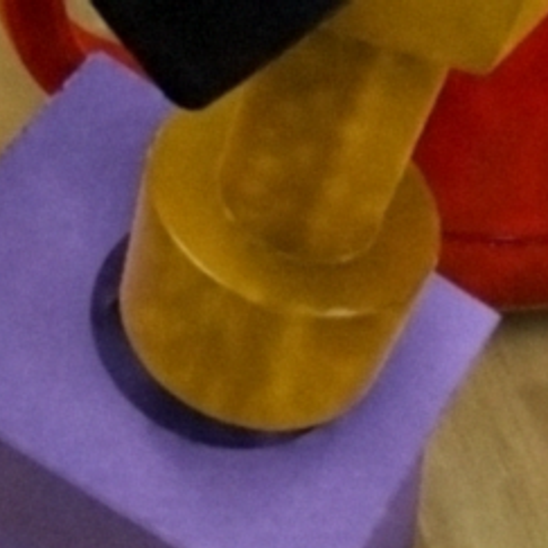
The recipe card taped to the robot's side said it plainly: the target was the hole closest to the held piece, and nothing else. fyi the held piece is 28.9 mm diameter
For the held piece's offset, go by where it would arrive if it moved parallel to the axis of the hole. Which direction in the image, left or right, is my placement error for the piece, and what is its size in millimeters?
Right, 2.4 mm

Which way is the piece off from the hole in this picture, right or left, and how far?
Right, 2.4 mm

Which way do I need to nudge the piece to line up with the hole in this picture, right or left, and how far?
Left, 2.4 mm

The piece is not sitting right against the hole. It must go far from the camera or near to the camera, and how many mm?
Far from the camera, by 2.0 mm.

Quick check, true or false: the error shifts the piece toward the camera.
True

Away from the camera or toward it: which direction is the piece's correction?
Away from the camera.

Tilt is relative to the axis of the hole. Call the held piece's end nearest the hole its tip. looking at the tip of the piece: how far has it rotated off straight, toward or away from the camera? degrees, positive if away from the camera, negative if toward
-9°

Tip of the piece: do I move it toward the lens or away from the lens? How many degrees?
Away from the lens, 9°
